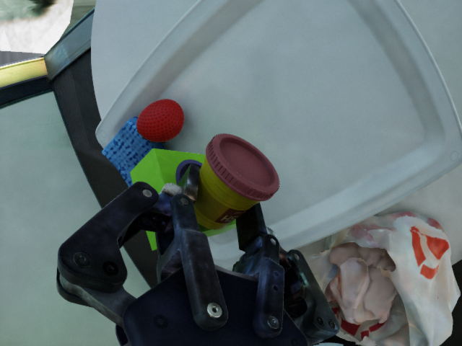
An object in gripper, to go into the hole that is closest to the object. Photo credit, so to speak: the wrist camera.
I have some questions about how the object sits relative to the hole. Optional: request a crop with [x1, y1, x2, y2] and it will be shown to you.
[140, 130, 320, 310]
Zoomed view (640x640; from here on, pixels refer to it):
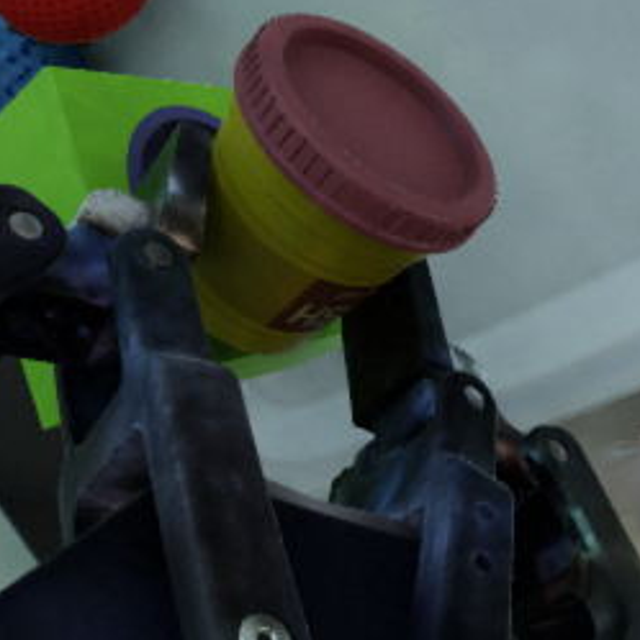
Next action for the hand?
Swing the object's back end 15 degrees toward the bottom of the picture, pivoting on its leading end. Move the object 17.2 mm toward the top of the picture and 15.3 mm away from the viewer. Then slide it straight in.
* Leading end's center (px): [240, 280]
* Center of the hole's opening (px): [216, 201]
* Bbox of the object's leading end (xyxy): [160, 212, 315, 356]
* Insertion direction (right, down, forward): [-0.72, 0.47, 0.51]
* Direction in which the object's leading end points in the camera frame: [-0.55, 0.67, 0.51]
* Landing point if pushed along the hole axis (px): [221, 292]
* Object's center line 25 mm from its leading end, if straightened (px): [329, 229]
